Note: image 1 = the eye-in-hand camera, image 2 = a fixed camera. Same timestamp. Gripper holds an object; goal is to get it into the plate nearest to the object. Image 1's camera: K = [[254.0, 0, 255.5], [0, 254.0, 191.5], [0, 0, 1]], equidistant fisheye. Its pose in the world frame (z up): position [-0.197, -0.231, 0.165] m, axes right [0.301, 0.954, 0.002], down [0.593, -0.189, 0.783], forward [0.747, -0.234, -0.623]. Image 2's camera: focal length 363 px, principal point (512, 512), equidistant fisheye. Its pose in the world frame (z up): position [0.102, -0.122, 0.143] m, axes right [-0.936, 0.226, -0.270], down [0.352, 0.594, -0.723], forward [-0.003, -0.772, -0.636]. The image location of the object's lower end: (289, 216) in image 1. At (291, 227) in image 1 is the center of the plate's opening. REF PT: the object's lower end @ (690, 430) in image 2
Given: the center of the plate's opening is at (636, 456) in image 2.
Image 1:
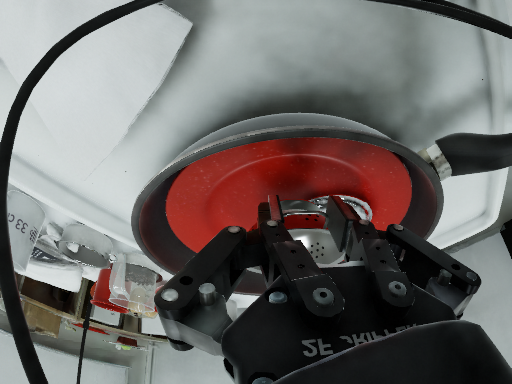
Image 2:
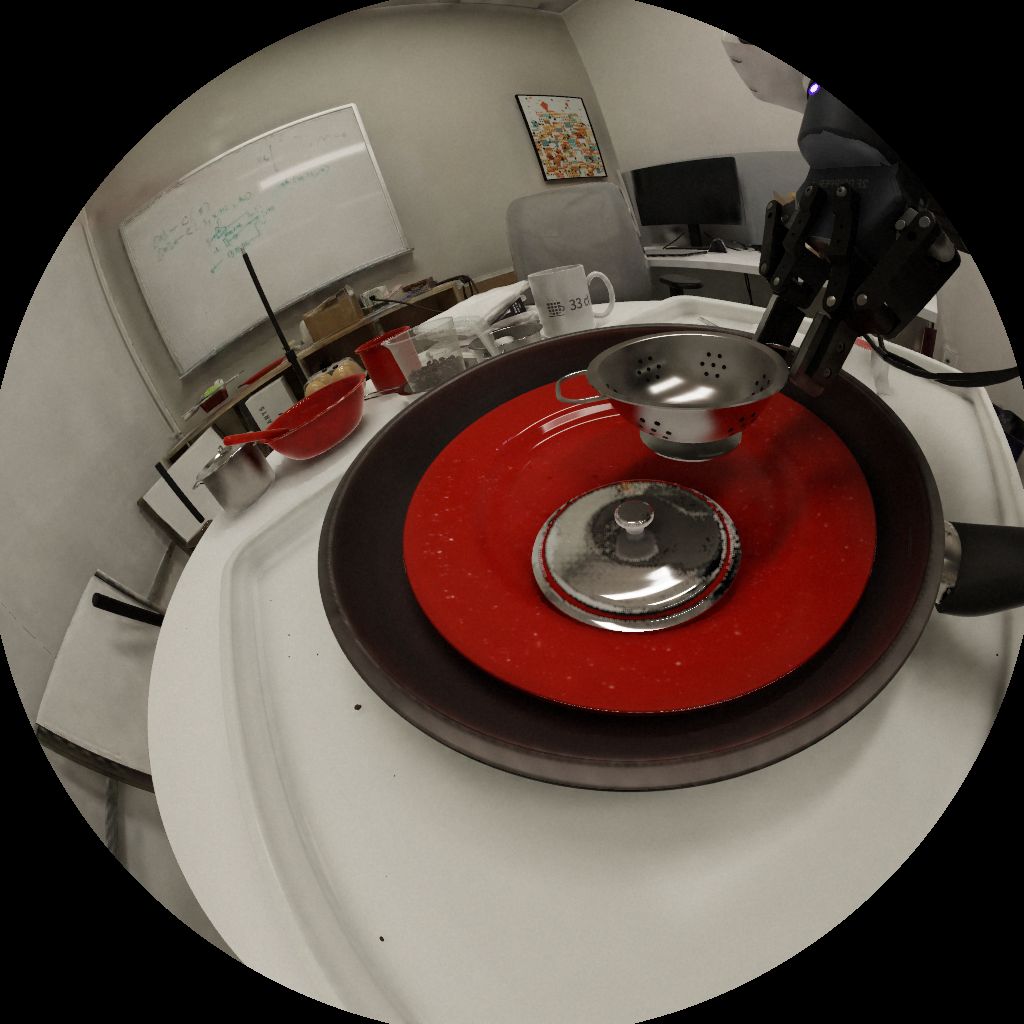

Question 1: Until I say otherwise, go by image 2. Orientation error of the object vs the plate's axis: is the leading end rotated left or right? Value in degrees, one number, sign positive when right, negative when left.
+2.1

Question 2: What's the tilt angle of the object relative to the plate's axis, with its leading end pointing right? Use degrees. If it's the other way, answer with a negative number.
+2.1

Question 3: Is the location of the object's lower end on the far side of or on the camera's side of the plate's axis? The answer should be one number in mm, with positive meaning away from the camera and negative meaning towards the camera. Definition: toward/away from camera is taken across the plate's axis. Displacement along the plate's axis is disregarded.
+14.2

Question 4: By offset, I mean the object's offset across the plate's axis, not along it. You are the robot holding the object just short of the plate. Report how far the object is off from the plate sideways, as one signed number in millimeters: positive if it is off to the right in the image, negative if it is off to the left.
+29.9 mm

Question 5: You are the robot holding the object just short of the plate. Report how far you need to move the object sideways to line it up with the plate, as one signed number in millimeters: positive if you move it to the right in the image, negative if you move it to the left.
-29.9 mm
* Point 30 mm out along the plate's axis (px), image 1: (294, 253)
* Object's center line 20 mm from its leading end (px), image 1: (291, 235)
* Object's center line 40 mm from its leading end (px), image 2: (686, 360)
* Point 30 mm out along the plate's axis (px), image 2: (631, 405)
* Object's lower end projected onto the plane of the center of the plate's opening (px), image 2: (690, 441)
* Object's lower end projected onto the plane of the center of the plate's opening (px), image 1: (289, 210)
